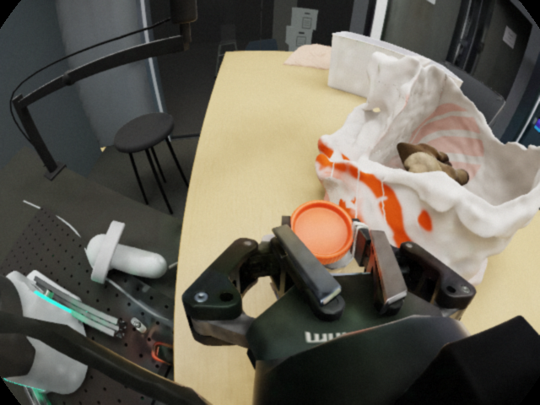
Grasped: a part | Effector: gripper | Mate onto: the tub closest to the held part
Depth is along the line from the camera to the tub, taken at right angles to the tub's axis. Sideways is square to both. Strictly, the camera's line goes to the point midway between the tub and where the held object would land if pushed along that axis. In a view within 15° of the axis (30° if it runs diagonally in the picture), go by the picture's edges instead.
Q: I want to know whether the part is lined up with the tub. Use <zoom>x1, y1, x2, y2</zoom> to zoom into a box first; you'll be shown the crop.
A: <zoom>250, 170, 390, 310</zoom>
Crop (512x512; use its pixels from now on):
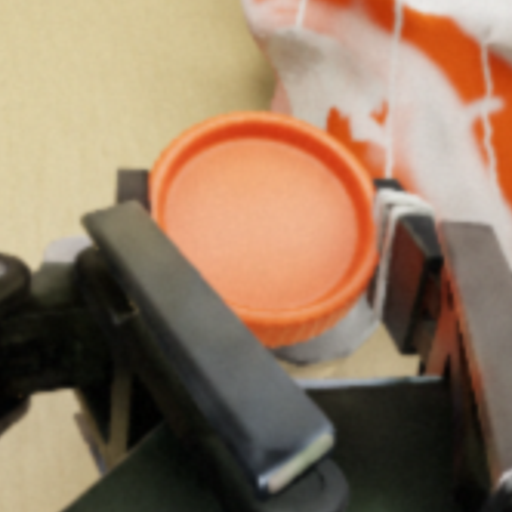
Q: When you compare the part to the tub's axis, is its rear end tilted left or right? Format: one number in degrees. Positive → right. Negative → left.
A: 0
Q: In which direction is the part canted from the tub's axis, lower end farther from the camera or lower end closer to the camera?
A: Farther
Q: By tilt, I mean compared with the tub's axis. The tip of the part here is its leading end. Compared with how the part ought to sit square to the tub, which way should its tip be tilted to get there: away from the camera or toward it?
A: Toward it
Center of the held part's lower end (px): [257, 233]
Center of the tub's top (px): [296, 276]
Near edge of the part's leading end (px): [205, 334]
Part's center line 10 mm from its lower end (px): [266, 209]
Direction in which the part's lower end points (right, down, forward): [0.01, 0.59, 0.81]
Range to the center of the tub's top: 19.0 cm
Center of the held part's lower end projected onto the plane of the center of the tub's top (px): [240, 273]
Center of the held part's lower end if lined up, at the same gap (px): [317, 236]
